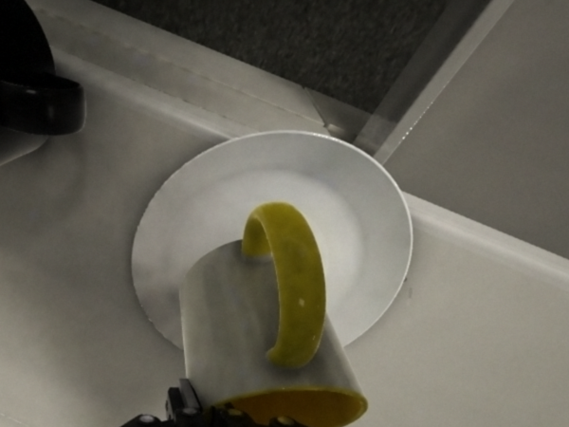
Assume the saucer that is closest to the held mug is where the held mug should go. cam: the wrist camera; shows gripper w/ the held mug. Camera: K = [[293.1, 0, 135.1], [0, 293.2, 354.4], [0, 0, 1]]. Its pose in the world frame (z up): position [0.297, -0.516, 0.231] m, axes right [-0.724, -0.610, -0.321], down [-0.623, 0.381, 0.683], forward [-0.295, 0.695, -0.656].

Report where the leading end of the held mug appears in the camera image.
[238, 286]
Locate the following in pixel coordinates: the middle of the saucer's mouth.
[246, 283]
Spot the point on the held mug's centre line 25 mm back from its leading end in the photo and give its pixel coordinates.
[245, 315]
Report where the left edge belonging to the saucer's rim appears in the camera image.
[134, 275]
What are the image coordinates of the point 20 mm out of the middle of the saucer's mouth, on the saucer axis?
[244, 297]
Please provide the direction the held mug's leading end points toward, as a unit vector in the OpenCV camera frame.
[0.01, -0.85, 0.53]
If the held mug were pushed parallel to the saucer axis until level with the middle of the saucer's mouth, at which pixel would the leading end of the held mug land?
[241, 266]
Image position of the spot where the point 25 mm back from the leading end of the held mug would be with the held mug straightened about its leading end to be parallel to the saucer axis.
[234, 307]
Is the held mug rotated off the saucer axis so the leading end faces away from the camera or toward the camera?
Toward
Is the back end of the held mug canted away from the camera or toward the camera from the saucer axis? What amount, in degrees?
15 deg away
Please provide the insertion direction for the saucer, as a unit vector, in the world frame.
[0.00, 0.00, -1.00]
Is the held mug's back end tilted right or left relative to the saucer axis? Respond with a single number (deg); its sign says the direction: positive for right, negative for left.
16
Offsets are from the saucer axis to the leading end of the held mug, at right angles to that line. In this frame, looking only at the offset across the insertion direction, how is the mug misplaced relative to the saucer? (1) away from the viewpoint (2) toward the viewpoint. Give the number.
2
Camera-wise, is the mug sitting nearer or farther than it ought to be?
nearer
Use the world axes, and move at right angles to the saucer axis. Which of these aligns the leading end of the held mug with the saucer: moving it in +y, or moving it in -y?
+y
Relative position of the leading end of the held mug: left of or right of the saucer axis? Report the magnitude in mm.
5.4 mm left
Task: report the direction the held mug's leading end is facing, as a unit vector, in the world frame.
[0.37, 0.04, -0.93]
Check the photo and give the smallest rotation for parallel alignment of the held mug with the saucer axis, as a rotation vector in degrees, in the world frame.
[-2, 22, 0]
